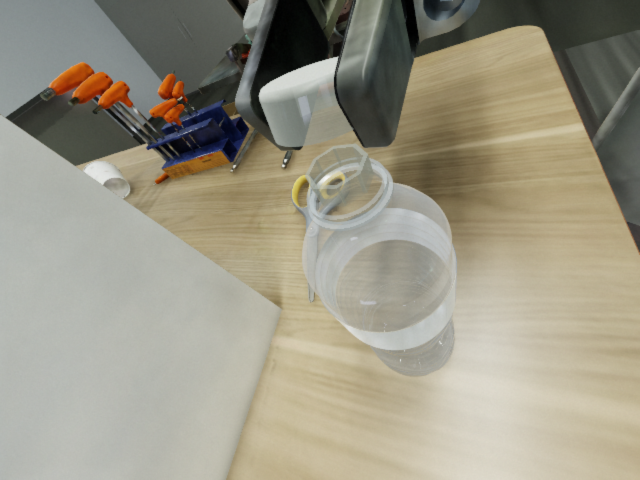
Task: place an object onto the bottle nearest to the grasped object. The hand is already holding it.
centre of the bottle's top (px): (335, 165)
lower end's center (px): (321, 123)
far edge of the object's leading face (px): (314, 111)
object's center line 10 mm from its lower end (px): (309, 79)
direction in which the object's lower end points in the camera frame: [0.27, 0.72, 0.64]
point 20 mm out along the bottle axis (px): (307, 103)
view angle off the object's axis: 73.4°
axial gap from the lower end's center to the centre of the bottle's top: 14.6 mm
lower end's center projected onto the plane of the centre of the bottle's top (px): (340, 167)
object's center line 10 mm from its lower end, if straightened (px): (304, 84)
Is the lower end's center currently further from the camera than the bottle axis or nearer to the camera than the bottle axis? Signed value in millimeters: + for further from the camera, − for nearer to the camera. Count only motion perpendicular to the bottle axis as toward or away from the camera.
-1.9
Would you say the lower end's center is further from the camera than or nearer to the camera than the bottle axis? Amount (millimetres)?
nearer, 1.9 mm
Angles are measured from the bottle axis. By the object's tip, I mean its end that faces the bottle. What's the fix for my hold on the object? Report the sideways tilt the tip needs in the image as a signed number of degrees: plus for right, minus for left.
8.9°
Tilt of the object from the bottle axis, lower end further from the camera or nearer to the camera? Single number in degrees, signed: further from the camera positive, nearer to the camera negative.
-9.9
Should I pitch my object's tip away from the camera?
Yes.
